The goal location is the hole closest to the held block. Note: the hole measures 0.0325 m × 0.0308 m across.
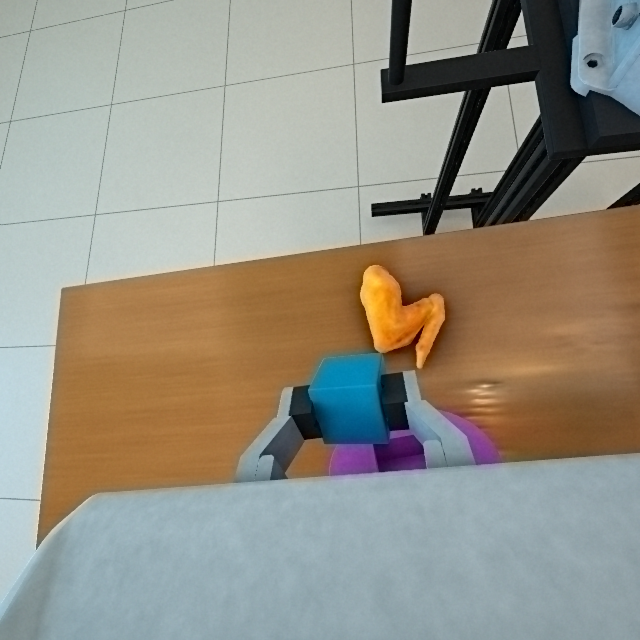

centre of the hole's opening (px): (409,458)
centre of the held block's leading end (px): (360,423)
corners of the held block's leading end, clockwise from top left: (336,406), (393,404), (389,444), (323,445)
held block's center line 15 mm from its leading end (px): (353,396)
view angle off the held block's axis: 52°
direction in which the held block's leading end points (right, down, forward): [0.24, 0.91, 0.32]
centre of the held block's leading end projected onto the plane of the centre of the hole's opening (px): (371,468)
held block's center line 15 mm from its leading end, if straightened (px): (353,396)

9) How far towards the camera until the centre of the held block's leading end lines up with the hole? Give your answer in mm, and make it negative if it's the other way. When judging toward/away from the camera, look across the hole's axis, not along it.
-2.0

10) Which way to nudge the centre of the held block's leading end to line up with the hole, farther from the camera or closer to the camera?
farther

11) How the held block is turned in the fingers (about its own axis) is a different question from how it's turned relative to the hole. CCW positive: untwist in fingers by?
+7°

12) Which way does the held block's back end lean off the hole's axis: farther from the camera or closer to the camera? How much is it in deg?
1° farther

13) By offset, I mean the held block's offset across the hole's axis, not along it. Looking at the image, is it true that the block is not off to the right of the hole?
Yes

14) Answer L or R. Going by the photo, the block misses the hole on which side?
L

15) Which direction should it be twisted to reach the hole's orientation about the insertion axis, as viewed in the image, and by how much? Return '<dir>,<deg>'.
counterclockwise,13

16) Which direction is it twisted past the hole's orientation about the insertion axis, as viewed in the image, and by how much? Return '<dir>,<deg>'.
clockwise,13

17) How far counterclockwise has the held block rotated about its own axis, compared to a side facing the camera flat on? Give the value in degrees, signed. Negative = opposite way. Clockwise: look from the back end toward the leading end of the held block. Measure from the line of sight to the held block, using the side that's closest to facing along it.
-17
